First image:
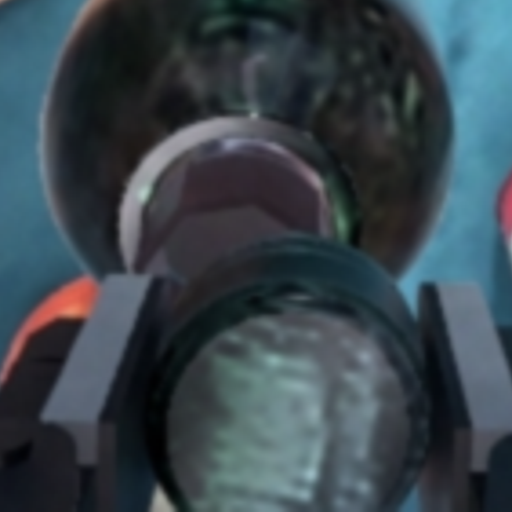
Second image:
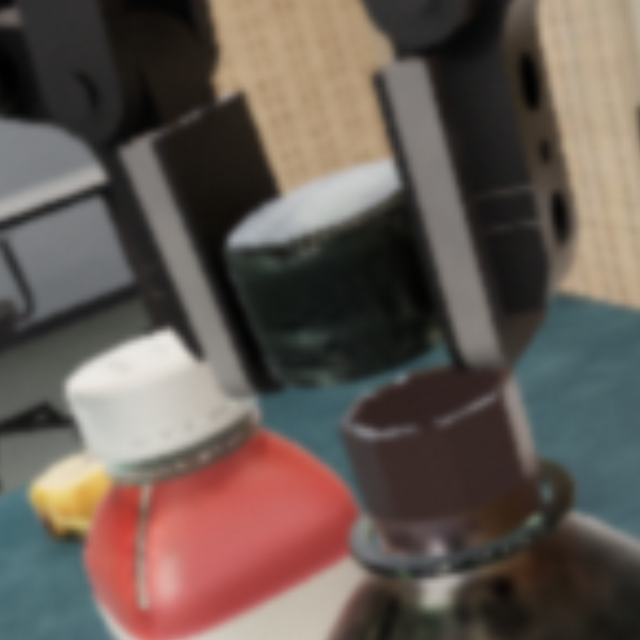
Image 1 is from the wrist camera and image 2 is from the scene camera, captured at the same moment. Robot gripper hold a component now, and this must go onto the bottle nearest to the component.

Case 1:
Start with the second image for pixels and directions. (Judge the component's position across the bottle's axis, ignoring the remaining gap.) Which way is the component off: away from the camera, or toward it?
away

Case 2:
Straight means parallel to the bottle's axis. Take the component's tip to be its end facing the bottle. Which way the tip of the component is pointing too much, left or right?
It points too much to the right.

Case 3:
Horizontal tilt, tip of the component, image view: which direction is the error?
Right

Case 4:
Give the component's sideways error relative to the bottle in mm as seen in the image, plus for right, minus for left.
-4 mm

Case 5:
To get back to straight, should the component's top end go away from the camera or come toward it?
Away

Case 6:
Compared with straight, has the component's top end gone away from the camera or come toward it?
Toward

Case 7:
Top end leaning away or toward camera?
toward
